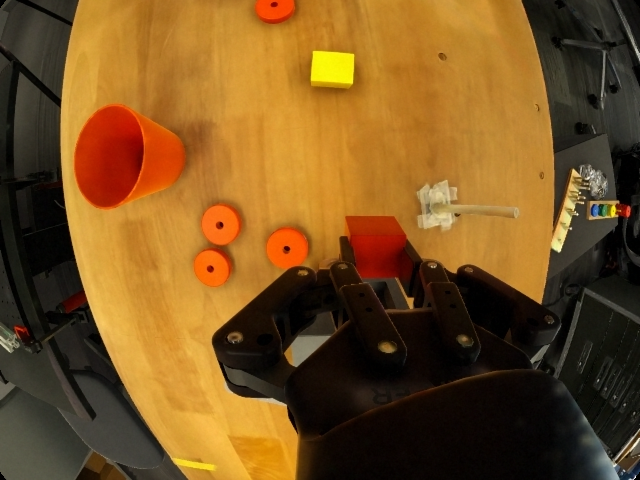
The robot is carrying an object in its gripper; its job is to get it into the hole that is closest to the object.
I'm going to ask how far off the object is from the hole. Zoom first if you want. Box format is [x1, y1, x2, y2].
[300, 200, 490, 390]
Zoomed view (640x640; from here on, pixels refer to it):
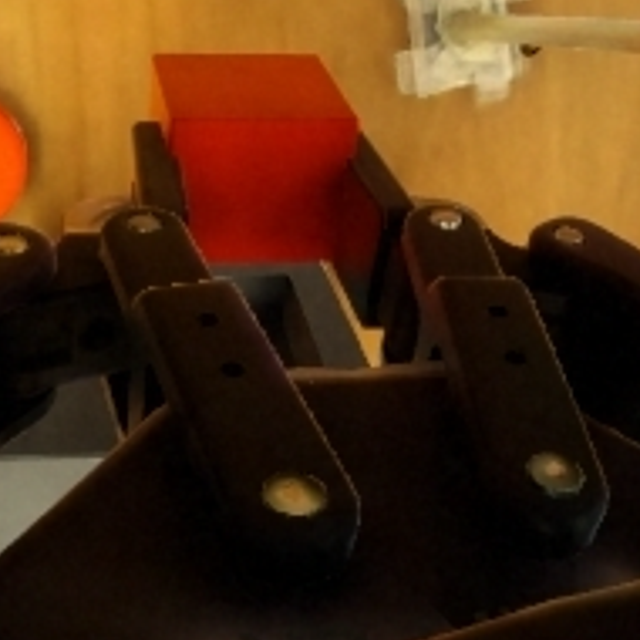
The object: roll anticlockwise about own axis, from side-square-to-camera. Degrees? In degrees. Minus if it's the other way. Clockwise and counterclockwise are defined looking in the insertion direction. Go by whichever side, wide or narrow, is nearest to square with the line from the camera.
12
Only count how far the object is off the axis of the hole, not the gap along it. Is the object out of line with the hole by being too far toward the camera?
Yes
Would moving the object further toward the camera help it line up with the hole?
No
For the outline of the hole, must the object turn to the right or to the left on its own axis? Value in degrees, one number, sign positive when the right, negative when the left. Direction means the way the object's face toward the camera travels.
2
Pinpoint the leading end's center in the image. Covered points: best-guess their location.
x=239, y=219
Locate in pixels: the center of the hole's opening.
x=228, y=322
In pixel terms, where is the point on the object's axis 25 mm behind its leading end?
x=249, y=99
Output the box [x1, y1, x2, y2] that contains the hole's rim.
[139, 273, 327, 377]
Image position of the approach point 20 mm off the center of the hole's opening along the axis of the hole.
x=236, y=245
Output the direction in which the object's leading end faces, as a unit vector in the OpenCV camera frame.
[0.01, 0.91, 0.42]
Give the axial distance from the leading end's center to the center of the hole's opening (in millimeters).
32.3 mm
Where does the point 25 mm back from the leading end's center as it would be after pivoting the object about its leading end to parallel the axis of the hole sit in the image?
x=250, y=99
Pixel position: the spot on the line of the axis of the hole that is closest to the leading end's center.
x=241, y=193
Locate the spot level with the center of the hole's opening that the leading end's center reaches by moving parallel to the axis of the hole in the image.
x=225, y=350
